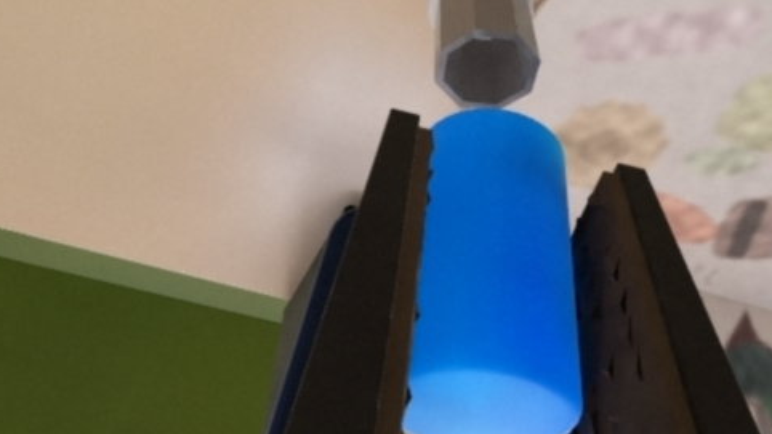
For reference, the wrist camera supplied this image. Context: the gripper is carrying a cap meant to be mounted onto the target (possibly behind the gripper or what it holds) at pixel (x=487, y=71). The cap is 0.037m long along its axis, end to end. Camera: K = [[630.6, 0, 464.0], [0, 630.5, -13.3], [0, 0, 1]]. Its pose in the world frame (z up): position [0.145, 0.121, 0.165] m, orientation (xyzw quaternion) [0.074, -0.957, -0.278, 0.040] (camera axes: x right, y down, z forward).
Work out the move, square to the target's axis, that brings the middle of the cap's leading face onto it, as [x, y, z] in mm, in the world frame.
[1.1, -7.3, 0.0]
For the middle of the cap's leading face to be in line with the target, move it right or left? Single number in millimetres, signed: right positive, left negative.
0.8
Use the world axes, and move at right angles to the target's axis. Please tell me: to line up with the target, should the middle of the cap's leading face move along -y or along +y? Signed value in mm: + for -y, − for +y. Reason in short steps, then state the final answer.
Move right ≈ 0.8 mm, along [-0.97, -0.25, 0.00]
Move to the far side ≈ -7.3 mm, along [-0.25, 0.97, 0.00]
y: 0.8 × -0.25 + -7.3 × 0.97 = -7.3 mm
Answer: 7.3
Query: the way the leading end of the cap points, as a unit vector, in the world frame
[-0.10, -0.06, -0.99]
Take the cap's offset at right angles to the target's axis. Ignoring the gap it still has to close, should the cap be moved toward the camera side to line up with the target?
Yes
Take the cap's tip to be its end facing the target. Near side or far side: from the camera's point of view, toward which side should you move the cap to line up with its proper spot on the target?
Near side
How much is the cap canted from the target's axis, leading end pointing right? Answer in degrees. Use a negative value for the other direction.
6
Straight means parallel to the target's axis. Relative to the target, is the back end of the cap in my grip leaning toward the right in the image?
No
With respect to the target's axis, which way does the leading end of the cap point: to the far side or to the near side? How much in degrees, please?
near side, 2°
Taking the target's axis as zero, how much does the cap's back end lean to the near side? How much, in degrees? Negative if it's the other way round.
-2
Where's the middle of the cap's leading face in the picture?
[490, 159]
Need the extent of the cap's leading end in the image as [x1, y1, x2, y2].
[418, 107, 564, 204]
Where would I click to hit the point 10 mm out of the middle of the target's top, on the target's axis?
[491, 111]
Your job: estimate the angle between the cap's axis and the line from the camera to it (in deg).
50°
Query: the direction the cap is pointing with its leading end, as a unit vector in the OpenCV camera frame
[0.07, -0.57, 0.82]
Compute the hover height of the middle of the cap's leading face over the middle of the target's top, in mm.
13.3 mm
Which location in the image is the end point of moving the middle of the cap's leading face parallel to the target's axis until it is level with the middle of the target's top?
[485, 102]
